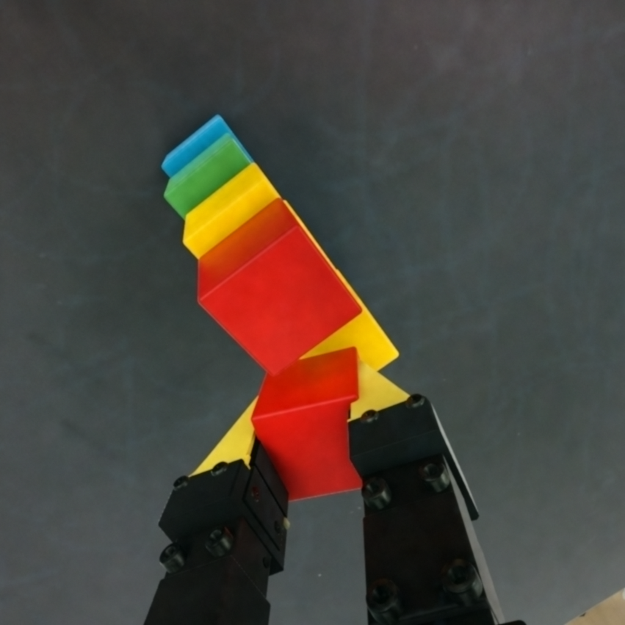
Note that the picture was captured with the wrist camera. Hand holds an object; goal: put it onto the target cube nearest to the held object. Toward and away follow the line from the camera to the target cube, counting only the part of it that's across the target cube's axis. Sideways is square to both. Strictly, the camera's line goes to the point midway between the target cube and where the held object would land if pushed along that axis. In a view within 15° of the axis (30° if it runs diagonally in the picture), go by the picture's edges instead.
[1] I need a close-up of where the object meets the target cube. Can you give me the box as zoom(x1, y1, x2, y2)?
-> zoom(200, 260, 450, 510)
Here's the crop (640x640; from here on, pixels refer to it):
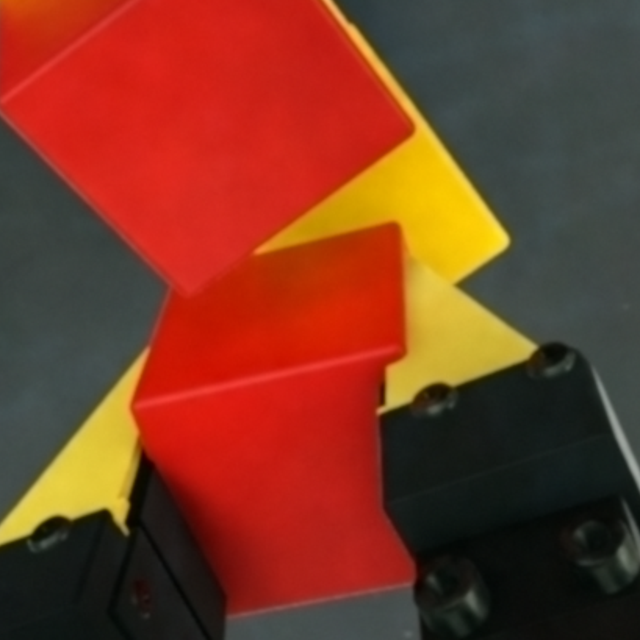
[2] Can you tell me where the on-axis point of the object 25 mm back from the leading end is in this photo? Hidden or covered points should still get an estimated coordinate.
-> (306, 464)
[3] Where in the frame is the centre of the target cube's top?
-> (374, 240)
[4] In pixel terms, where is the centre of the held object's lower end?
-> (318, 342)
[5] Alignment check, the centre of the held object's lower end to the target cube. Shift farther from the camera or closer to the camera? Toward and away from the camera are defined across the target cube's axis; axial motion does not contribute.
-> Closer
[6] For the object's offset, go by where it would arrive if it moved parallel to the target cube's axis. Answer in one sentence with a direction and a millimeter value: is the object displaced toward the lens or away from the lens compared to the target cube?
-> It is displaced 3.1 mm away from the lens.
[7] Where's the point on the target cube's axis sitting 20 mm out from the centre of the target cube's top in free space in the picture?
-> (421, 325)
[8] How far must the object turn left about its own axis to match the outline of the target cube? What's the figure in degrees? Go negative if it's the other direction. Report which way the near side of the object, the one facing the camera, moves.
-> 17
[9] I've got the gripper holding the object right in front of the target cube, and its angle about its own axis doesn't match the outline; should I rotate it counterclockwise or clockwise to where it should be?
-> Rotate it 17° counterclockwise.
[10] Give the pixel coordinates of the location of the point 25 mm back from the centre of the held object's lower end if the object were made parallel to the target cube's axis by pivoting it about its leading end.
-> (373, 478)
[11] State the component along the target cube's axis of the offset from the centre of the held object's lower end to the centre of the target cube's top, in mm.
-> 10.9 mm
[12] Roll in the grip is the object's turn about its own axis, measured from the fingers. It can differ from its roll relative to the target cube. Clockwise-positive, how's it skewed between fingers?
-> +8°
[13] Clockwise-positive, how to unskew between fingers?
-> -8°
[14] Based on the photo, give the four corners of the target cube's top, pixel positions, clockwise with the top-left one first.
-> (222, 233), (409, 99), (515, 246), (343, 365)
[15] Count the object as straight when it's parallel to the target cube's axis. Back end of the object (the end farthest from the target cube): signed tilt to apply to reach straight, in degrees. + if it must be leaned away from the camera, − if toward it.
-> 12°
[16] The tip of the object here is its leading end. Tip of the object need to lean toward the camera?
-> Yes
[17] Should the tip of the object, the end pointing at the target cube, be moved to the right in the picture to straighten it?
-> No
